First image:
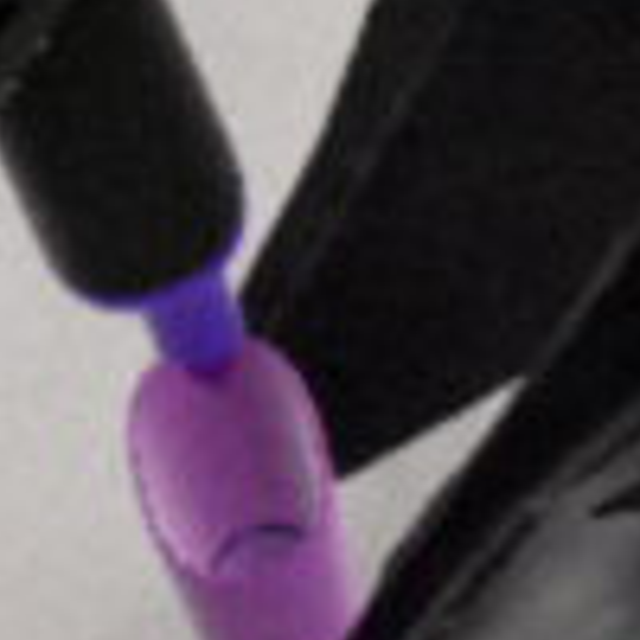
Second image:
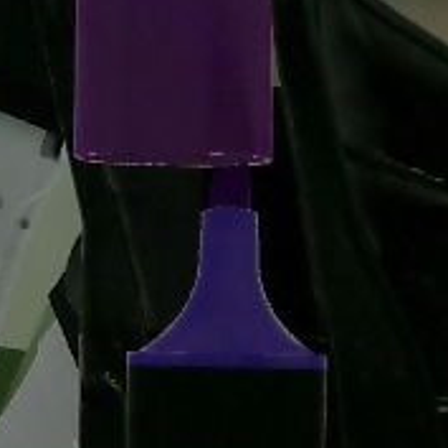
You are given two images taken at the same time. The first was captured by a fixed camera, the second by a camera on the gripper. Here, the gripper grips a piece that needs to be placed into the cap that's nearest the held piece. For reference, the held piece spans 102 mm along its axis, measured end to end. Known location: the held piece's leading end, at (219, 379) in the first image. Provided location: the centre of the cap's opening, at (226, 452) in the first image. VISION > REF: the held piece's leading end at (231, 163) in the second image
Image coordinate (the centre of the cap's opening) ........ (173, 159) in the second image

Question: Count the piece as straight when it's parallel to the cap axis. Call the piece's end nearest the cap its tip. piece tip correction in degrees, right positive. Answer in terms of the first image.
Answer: -4.3
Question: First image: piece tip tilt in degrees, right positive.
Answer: 4.3
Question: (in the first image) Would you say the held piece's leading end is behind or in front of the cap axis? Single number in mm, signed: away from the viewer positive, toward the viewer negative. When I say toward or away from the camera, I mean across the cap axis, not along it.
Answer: 7.8
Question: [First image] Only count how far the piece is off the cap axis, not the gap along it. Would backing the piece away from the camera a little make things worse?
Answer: Yes
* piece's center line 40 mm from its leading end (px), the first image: (73, 55)
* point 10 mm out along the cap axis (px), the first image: (202, 379)
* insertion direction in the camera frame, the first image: [0.16, 0.68, 0.72]
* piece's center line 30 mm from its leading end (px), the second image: (227, 383)
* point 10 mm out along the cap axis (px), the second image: (172, 234)
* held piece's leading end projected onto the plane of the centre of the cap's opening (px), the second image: (231, 161)
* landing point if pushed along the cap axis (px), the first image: (220, 380)
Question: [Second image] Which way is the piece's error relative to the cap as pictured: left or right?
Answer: Right
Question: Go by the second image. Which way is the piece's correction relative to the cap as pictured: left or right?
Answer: Left
